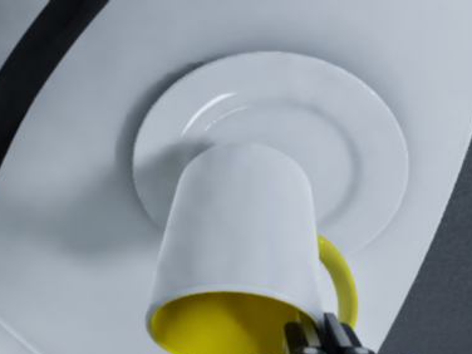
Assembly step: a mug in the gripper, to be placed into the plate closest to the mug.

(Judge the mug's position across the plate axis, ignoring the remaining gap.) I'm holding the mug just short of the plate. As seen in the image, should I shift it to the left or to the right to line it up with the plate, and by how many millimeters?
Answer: To the right, 16 mm

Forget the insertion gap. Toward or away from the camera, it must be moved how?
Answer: Away from the camera

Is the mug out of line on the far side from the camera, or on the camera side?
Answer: On the camera side, 8 mm.

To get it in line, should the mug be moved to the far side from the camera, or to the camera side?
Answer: To the far side from the camera, 8 mm.
